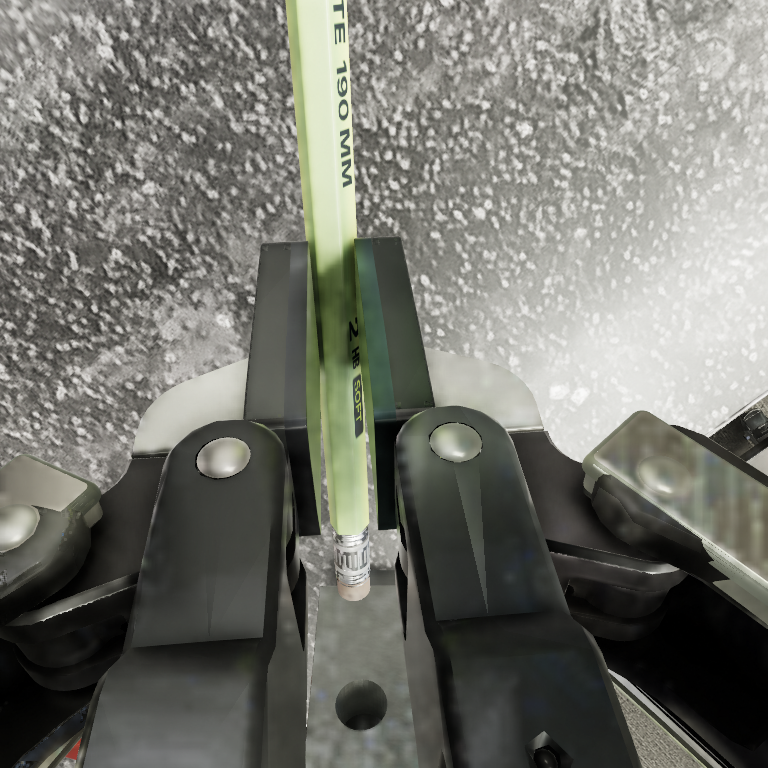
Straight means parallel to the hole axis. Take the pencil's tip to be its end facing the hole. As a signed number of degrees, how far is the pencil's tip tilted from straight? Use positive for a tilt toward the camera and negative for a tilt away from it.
+4°
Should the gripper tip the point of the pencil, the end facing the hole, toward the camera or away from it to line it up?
Away from it
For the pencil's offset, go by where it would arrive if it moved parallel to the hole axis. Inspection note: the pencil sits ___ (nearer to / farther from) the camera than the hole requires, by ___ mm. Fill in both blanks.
Farther from, 6.8 mm
